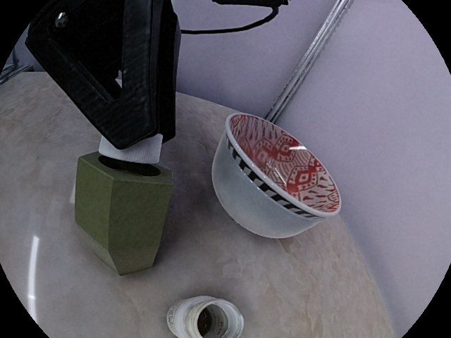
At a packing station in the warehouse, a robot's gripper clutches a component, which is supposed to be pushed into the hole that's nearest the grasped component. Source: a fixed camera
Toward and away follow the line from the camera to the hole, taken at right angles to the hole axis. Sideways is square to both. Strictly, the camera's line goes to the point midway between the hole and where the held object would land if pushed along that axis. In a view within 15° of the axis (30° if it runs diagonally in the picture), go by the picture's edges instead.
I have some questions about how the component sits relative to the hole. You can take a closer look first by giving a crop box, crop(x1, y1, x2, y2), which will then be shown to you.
crop(50, 110, 170, 230)
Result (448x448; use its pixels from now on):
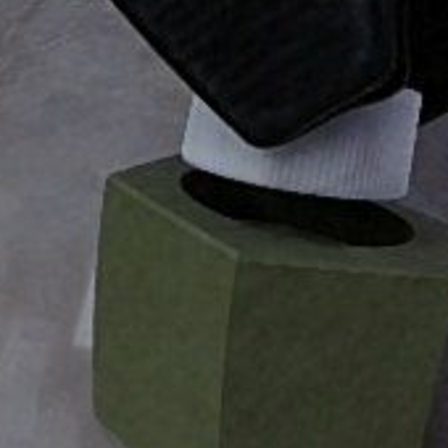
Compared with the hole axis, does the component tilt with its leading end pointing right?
yes
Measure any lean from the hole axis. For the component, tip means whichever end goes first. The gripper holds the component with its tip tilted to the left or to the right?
The tip is tilted to the right.
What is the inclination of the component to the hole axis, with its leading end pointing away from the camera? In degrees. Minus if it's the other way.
-3
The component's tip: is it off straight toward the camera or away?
Toward, by 3°.
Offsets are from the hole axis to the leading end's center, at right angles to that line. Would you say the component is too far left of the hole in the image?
Yes
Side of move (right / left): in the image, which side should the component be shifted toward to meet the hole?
Right
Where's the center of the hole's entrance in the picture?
(298, 203)
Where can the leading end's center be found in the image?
(294, 173)
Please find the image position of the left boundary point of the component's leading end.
(183, 153)
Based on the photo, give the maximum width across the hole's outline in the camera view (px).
240
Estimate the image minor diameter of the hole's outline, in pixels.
58
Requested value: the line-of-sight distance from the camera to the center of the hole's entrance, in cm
7.5 cm
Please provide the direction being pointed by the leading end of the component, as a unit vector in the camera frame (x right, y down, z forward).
[-0.23, 0.97, 0.09]
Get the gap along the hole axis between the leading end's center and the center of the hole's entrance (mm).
4
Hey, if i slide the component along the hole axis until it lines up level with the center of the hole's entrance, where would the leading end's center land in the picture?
(287, 204)
